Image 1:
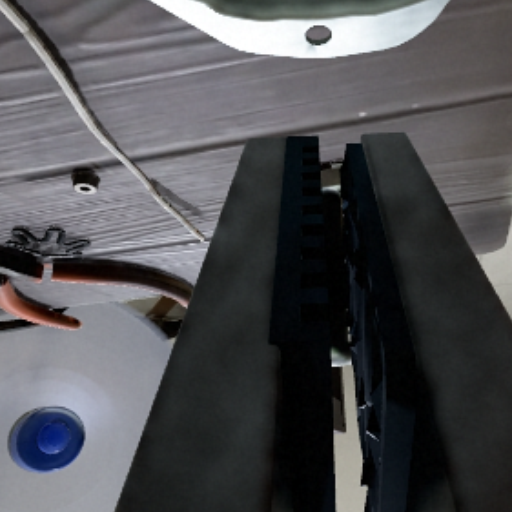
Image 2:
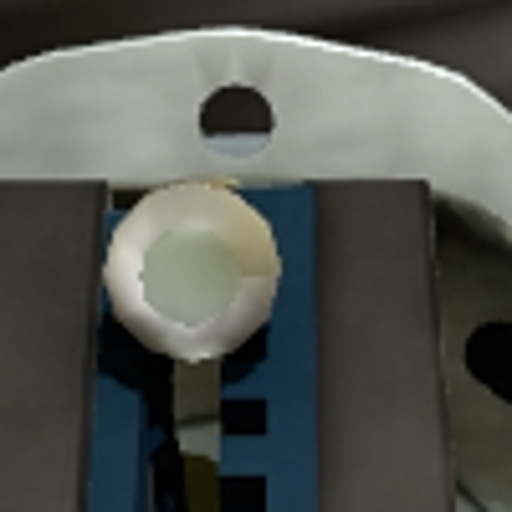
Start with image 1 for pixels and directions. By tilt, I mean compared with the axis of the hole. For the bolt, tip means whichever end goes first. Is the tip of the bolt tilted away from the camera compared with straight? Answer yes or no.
no
